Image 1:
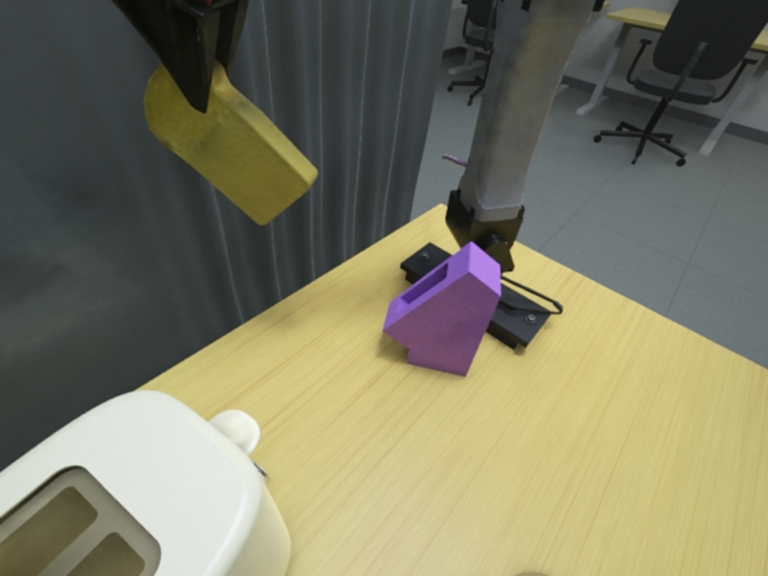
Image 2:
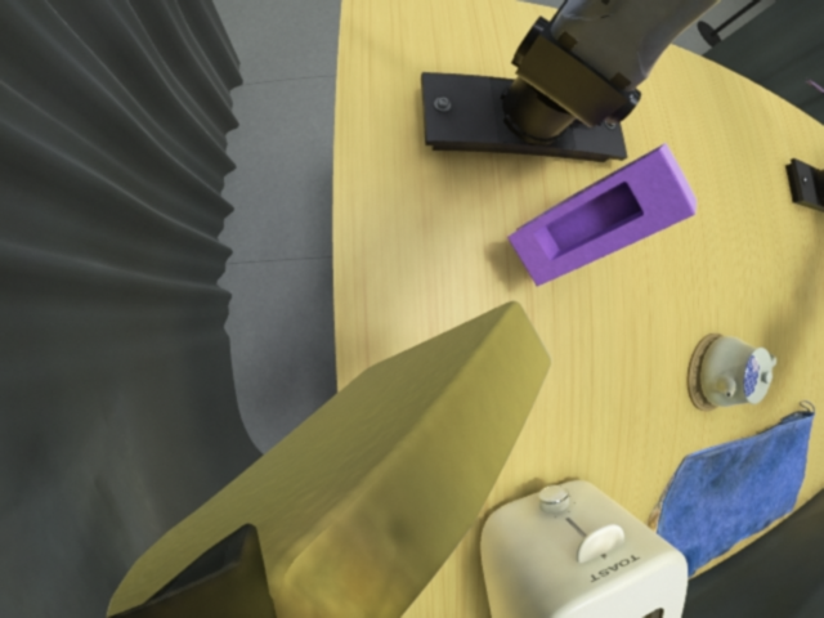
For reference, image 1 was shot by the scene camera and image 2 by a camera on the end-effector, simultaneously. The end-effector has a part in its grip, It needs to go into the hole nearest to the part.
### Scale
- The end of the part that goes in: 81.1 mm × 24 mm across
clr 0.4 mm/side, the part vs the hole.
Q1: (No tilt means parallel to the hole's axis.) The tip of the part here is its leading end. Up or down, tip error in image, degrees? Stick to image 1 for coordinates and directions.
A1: Down 8°
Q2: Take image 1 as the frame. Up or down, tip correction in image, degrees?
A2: Up 8°
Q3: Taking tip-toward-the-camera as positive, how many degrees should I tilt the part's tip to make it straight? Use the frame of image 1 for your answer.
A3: 8 degrees
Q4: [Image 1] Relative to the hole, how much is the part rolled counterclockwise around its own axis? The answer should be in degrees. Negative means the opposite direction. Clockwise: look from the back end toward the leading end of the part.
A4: 0
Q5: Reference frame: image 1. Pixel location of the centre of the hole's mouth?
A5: (421, 288)
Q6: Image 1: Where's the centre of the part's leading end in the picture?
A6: (290, 202)
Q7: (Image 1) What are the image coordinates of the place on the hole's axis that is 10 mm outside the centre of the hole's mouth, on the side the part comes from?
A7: (414, 283)
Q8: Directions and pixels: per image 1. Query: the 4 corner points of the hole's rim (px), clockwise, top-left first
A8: (399, 297), (448, 261), (446, 277), (395, 313)
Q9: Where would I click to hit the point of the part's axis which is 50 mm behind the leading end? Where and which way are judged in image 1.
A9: (247, 161)
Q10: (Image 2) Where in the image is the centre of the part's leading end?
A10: (449, 362)
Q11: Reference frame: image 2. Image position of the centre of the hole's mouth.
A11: (585, 223)
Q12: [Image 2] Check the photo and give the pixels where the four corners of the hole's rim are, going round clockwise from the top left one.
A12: (532, 232), (625, 180), (645, 214), (550, 261)
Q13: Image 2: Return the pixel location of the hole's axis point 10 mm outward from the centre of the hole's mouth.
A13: (581, 227)
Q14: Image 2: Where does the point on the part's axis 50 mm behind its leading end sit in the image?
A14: (372, 447)
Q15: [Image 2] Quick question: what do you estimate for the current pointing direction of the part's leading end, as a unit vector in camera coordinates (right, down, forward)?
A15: [0.51, -0.40, 0.76]
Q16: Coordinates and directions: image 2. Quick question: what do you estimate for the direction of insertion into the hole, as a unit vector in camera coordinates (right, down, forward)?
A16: [0.64, -0.45, 0.62]
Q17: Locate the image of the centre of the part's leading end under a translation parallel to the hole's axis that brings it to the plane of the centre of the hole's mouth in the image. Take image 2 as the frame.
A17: (583, 232)
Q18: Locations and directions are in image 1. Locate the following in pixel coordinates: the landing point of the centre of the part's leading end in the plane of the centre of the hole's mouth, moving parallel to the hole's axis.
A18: (417, 293)
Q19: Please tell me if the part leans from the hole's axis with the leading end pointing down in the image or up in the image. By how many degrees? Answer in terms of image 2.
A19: down, 7°
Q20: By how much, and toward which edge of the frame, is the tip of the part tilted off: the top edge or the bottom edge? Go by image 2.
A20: 7° toward the bottom edge
